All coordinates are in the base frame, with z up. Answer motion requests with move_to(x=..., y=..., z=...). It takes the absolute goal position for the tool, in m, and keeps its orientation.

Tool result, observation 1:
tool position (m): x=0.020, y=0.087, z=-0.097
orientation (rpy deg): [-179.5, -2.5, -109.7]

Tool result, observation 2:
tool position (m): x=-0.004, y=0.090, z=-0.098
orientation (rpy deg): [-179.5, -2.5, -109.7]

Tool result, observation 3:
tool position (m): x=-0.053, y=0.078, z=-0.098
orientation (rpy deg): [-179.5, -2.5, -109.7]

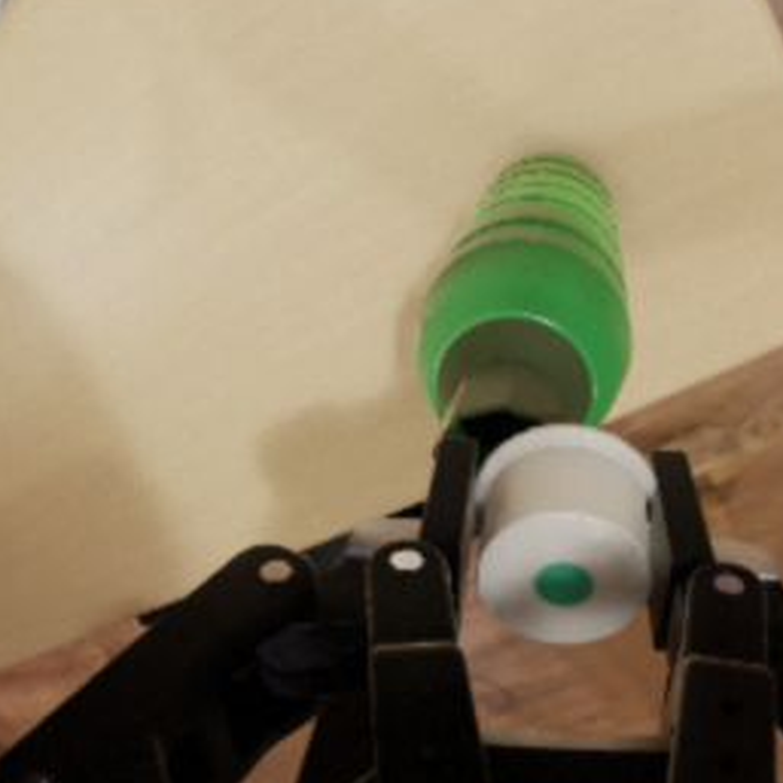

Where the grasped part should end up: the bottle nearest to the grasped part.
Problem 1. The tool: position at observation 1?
x=0.020, y=0.087, z=-0.097
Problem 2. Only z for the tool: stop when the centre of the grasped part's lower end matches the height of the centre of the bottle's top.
move_to(x=-0.053, y=0.078, z=-0.116)
